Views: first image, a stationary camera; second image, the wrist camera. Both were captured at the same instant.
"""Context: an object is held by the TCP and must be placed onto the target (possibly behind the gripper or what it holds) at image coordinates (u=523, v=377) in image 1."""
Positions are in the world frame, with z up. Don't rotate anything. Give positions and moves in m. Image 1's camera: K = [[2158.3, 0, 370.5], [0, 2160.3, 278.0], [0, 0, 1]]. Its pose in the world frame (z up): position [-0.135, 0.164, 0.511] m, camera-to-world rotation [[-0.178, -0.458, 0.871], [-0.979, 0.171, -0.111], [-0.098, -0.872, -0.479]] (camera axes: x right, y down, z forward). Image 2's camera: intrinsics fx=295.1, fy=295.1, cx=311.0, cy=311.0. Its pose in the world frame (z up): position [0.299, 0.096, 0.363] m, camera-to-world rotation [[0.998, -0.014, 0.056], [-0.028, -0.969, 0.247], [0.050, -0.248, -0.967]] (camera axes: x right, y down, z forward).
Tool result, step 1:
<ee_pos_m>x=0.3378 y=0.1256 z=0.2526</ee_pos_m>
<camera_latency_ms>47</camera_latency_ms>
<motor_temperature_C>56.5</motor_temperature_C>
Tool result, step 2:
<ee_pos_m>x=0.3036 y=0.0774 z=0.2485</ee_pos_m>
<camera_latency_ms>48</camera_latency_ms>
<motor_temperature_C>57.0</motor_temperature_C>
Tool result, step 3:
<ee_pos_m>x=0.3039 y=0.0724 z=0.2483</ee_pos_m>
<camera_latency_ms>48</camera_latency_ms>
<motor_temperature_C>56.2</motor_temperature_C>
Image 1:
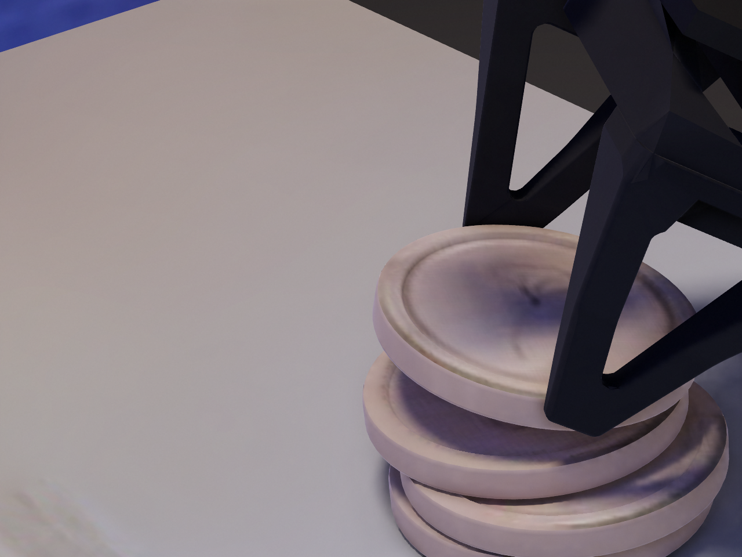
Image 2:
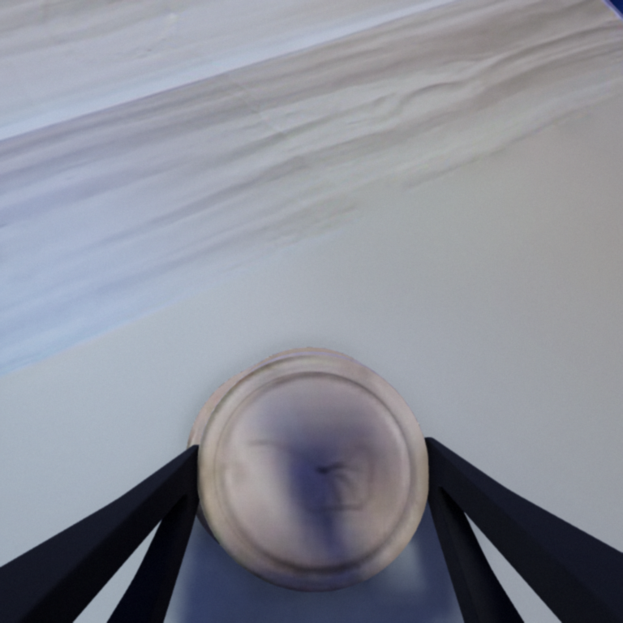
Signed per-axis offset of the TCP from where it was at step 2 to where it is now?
x=0.0003 y=-0.0050 z=-0.0002
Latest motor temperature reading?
56.2 C
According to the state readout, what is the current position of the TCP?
x=0.3039 y=0.0724 z=0.2483
